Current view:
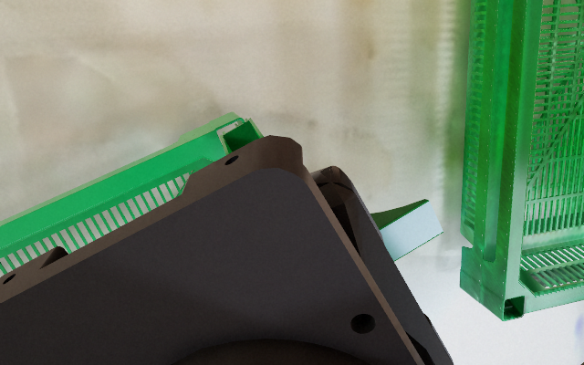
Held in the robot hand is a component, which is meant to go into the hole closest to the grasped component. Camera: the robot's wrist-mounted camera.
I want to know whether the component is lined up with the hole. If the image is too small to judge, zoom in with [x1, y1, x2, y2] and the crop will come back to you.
[180, 90, 280, 190]
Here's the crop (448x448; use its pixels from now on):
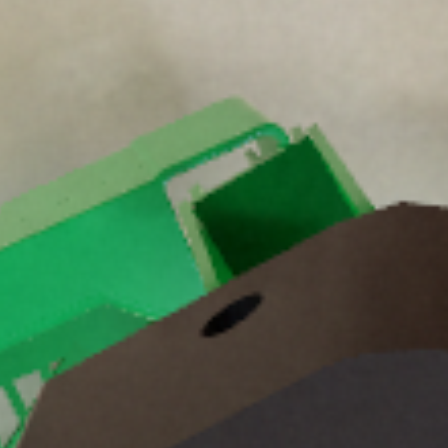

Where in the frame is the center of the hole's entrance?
x=242, y=213

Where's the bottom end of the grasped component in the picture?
x=275, y=210

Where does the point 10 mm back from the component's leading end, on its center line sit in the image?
x=285, y=229

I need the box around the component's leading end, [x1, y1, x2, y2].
[188, 124, 360, 294]

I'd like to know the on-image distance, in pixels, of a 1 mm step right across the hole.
7.6

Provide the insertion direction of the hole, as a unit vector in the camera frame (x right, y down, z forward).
[-0.28, -0.27, 0.92]

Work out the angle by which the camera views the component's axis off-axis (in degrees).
15°

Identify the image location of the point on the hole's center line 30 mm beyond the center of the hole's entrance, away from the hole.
x=288, y=261

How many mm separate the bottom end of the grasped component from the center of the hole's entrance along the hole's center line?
Unclear from nearly end-on: probably 0 to 27 mm. A side view would settle it.

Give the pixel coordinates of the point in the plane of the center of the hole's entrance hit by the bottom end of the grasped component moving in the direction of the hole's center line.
x=250, y=186

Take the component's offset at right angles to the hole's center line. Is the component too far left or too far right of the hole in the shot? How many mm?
Right, 1.1 mm

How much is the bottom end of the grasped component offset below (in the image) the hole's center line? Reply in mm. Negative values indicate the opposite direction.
-3.5

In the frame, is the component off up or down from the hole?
up

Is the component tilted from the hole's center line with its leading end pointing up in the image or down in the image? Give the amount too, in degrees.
Up, 2°

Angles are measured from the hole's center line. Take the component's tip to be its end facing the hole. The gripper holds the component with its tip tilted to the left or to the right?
The tip is tilted to the right.

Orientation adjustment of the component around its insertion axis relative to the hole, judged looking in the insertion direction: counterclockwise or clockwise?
clockwise

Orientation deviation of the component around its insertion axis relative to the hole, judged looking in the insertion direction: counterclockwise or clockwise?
counterclockwise
